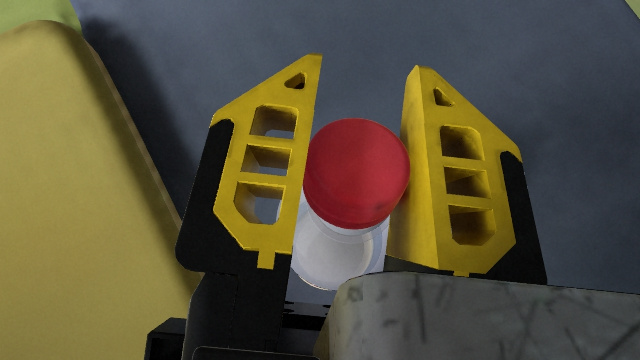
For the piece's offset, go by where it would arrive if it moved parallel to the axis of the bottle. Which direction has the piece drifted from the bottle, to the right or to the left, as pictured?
It has drifted to the left.
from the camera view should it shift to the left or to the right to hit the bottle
to the right
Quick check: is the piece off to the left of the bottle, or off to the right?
It's off to the left.
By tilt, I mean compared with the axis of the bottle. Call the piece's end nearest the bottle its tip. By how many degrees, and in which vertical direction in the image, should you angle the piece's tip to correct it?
15° up
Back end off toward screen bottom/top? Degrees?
Toward screen top, 15°
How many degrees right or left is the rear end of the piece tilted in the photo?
5° right.
